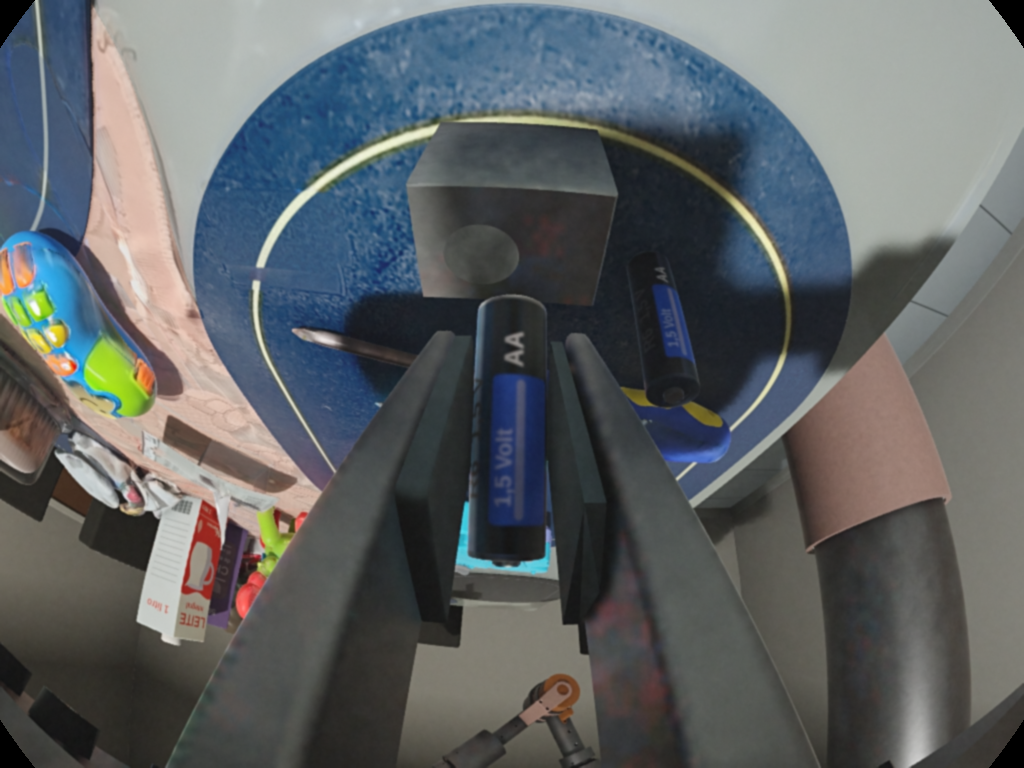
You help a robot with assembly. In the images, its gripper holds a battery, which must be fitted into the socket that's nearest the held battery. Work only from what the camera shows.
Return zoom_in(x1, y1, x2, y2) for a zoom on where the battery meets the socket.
zoom_in(300, 190, 770, 660)
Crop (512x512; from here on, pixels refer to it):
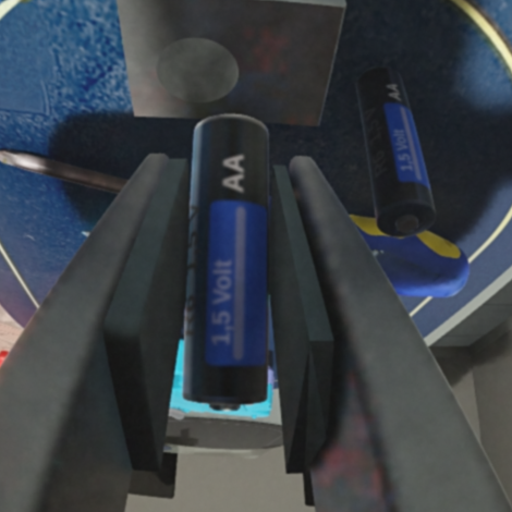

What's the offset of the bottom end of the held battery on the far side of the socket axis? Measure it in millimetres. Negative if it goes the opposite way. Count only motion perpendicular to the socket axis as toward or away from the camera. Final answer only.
6.6

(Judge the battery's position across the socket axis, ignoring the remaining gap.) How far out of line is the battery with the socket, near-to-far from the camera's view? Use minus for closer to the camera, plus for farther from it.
+6.6 mm

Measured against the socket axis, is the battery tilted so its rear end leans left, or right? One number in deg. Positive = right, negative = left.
4

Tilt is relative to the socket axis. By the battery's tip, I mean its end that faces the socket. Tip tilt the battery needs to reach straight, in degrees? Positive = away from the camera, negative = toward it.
+17°

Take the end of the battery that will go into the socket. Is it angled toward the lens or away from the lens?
Toward the lens
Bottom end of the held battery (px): (231, 130)
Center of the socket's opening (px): (197, 71)
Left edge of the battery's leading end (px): (194, 127)
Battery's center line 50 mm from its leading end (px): (224, 407)
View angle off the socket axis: 38°
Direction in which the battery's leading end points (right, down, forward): [0.02, -0.95, 0.30]
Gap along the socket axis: 8.2 mm
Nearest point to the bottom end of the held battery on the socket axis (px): (192, 99)
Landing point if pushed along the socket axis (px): (233, 101)
